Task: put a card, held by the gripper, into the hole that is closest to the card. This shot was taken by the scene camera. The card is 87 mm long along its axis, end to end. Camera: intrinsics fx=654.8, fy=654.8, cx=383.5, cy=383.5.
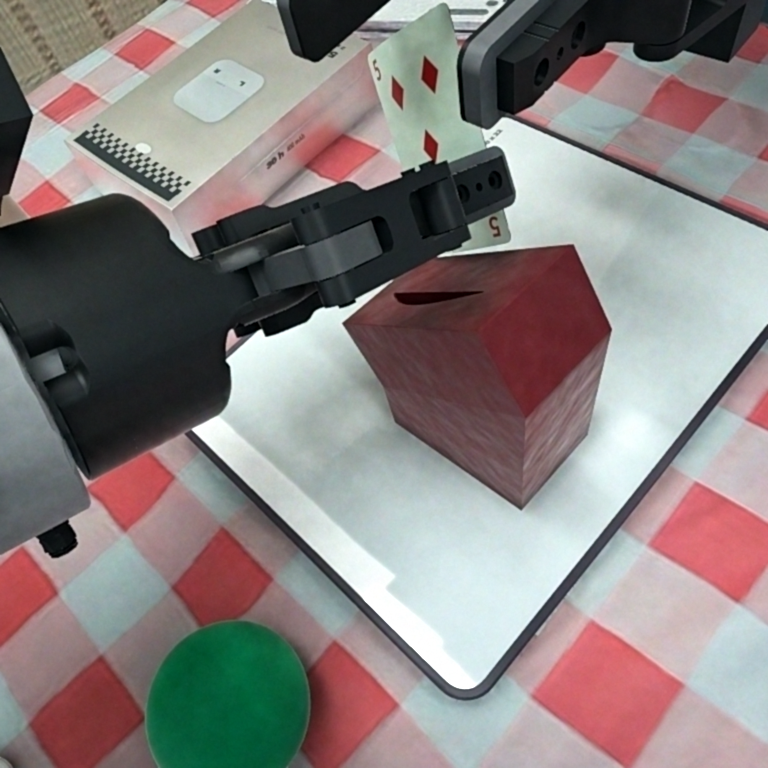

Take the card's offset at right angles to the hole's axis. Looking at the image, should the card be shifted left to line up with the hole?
Yes
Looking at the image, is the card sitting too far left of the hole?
No
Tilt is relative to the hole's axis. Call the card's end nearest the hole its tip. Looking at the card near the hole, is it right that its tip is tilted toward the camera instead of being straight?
Yes
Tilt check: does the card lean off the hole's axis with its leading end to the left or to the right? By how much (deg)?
left, 12 degrees
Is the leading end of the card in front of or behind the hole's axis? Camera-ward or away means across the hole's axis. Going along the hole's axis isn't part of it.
behind
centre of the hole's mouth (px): (427, 298)
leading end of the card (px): (464, 250)
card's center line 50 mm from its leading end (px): (428, 128)
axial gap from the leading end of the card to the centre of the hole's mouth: 3.9 mm
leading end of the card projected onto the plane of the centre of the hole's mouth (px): (468, 258)
